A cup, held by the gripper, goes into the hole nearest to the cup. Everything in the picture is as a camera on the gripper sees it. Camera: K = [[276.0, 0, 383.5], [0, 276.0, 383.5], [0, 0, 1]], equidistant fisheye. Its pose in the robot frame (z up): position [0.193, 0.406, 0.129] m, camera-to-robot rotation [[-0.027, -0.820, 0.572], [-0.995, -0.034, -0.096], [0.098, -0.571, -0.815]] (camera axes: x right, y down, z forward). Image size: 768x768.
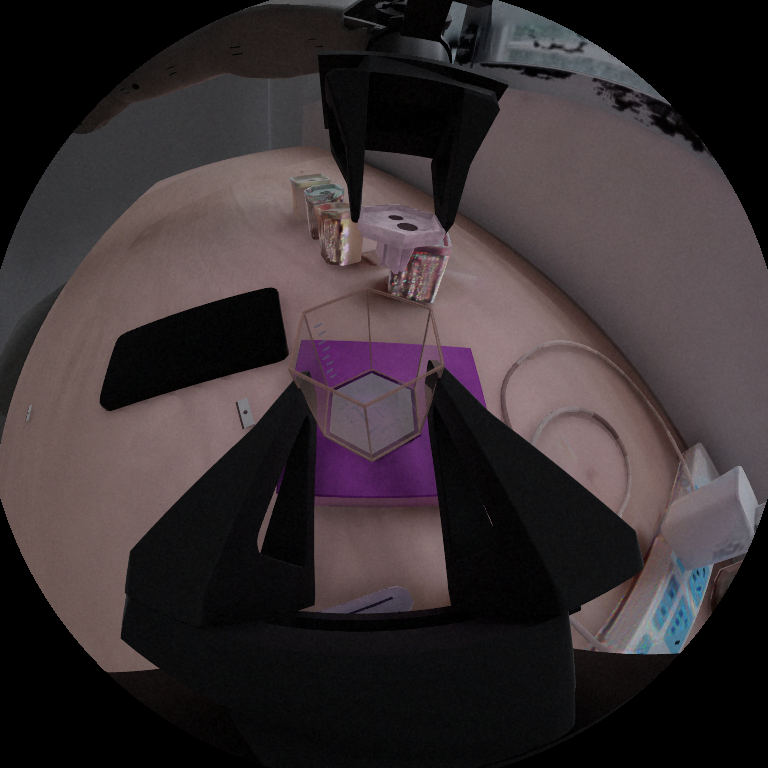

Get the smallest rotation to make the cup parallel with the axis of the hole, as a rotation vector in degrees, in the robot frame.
[6, -1, 0]

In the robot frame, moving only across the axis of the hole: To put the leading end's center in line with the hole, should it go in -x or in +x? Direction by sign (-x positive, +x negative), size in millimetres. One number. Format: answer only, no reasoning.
-3.8

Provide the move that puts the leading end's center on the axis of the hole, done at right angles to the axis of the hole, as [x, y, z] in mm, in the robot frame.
[3.8, -1.5, 0.0]

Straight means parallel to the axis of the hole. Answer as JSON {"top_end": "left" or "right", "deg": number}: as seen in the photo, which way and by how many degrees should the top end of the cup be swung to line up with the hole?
{"top_end": "right", "deg": 5.8}

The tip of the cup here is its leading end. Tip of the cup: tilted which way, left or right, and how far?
5.8° to the right

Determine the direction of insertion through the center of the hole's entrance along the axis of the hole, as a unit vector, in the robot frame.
[0.00, 0.00, -1.00]

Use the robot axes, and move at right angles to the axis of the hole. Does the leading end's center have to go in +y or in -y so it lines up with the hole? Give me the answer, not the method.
-y

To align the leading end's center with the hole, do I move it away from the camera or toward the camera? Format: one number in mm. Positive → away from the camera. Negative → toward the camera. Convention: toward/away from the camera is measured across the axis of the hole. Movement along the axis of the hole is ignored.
+3.9

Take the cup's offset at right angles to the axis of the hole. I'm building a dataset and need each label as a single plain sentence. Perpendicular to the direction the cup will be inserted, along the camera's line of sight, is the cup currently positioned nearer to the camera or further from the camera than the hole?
It is positioned nearer to the camera.
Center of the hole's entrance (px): (374, 411)
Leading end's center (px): (371, 411)
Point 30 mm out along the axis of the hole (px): (380, 369)
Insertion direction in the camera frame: [-0.10, 0.57, 0.81]
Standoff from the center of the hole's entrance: 6.4 mm
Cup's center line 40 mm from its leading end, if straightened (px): (380, 344)
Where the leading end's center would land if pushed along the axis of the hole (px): (370, 418)
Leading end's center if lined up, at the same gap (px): (375, 403)
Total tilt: 5.8°
